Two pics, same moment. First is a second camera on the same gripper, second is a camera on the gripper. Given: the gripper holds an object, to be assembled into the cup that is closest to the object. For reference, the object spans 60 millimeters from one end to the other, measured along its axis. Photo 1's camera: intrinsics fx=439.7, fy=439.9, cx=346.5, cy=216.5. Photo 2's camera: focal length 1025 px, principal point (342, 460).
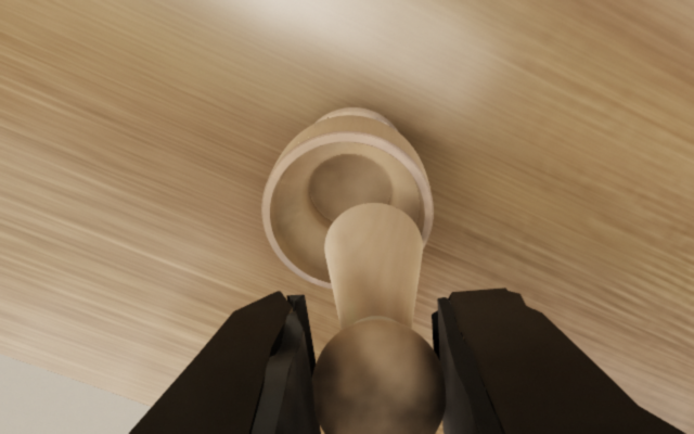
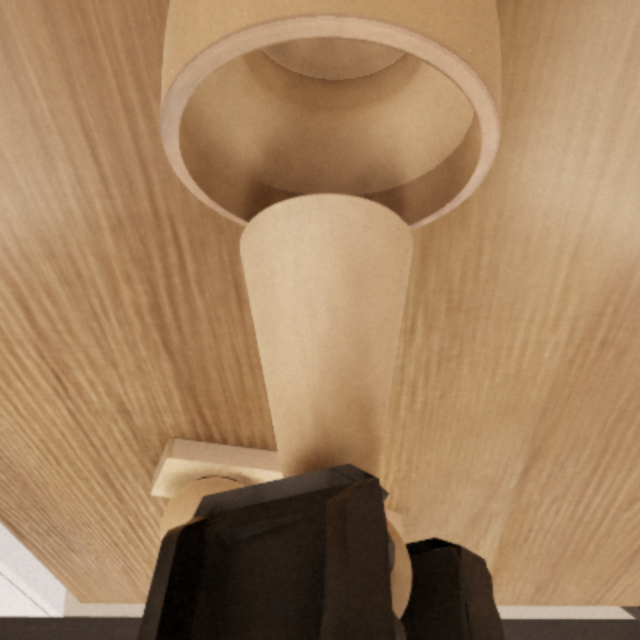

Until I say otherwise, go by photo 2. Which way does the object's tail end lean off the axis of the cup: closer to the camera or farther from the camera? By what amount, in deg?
Closer, 1°
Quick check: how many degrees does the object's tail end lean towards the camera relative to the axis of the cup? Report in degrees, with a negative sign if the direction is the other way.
+1
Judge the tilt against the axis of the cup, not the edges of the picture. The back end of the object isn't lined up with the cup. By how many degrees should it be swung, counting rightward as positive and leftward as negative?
-2°
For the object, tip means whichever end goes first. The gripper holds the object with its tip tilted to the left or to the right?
The tip is tilted to the left.
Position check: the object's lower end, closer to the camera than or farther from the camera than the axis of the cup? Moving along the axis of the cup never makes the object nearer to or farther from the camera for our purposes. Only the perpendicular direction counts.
Farther
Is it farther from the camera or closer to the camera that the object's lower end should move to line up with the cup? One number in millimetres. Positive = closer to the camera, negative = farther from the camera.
+8
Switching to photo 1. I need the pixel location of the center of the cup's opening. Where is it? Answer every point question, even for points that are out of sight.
(346, 217)
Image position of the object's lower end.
(373, 248)
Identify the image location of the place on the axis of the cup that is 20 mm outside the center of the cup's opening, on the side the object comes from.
(343, 251)
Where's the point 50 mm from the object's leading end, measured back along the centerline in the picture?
(378, 389)
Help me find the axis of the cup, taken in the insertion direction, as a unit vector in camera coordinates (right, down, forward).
[0.04, -0.39, 0.92]
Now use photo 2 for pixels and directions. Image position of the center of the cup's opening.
(330, 149)
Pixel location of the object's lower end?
(326, 246)
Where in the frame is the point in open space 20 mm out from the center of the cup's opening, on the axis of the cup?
(328, 271)
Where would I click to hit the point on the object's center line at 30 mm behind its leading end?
(329, 435)
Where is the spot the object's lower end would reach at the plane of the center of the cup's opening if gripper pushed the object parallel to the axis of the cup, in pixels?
(327, 185)
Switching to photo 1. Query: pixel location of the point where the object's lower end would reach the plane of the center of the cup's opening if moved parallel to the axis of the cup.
(372, 231)
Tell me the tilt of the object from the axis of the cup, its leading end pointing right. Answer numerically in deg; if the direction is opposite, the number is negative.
0
